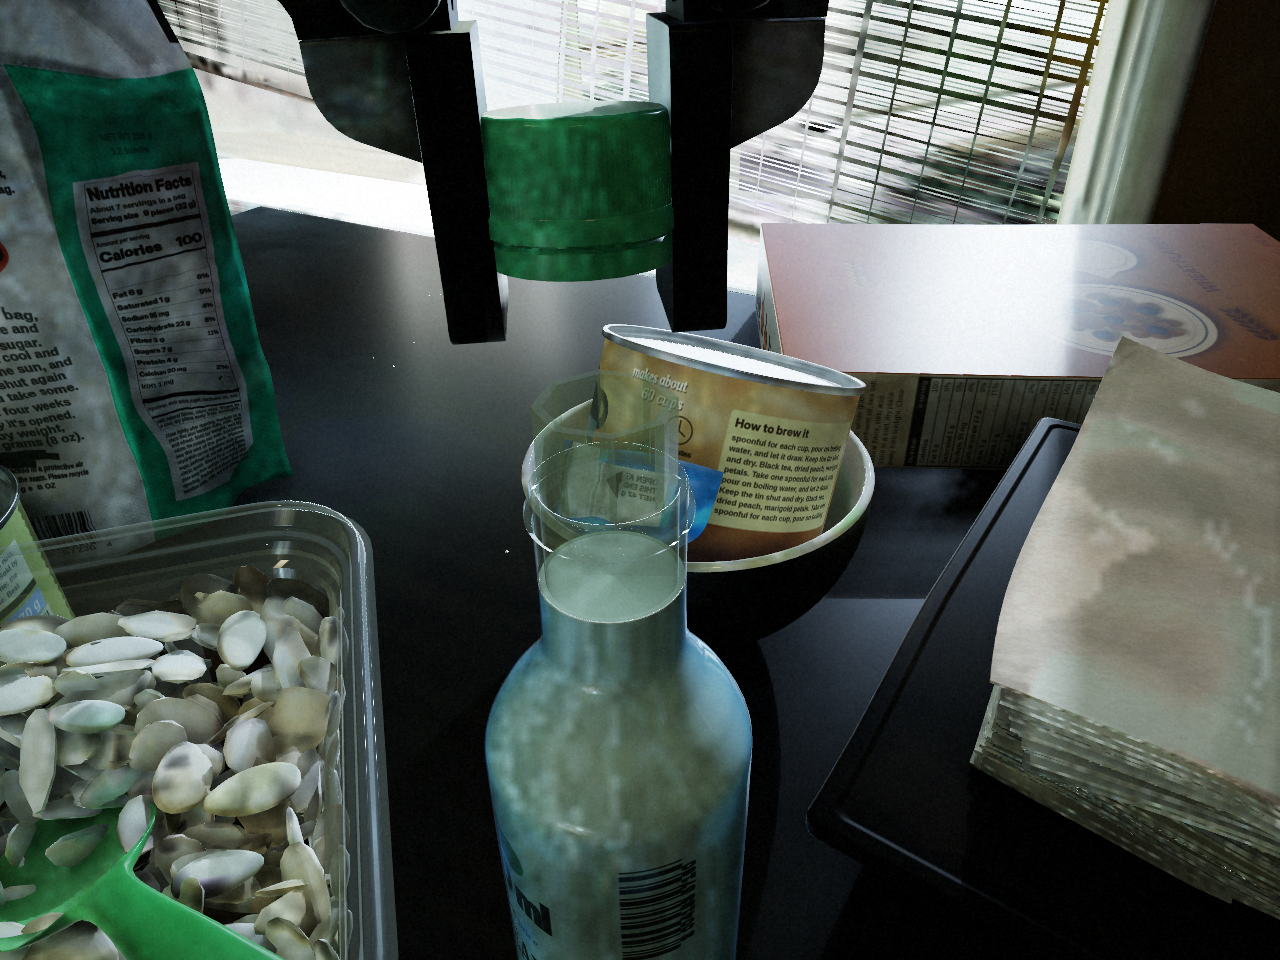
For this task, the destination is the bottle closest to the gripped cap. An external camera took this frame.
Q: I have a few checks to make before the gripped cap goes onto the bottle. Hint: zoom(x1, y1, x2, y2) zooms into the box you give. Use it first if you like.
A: zoom(380, 0, 850, 470)
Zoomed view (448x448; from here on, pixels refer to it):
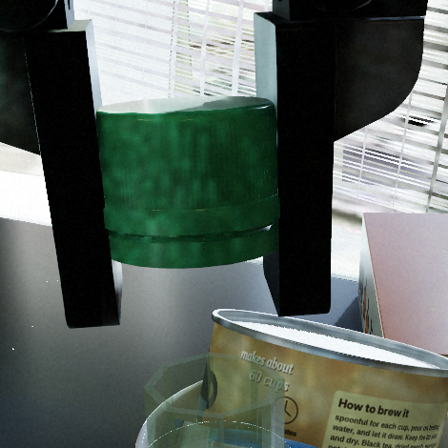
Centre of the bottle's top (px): (214,382)
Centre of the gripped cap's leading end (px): (193,245)
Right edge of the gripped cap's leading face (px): (282,240)
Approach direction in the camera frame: [0.02, 0.84, 0.54]
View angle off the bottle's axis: 62°
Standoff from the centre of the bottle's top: 19.1 mm
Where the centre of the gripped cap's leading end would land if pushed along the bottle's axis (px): (199,367)
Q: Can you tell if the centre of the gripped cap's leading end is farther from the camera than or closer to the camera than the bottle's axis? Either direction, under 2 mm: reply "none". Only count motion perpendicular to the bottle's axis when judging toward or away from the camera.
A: Farther
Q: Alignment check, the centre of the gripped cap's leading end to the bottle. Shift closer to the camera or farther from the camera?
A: Closer
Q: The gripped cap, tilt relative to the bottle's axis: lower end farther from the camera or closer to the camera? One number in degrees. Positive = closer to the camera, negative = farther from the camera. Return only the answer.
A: 6
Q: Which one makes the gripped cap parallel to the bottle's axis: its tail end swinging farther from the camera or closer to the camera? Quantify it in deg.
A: Closer, 6°
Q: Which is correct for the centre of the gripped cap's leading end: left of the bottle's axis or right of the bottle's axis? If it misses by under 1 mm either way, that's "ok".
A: Left
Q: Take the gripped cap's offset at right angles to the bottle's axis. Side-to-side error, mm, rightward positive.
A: -2.1 mm
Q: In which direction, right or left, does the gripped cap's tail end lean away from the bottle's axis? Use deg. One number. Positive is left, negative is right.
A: 1
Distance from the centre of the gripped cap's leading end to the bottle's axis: 5.6 mm
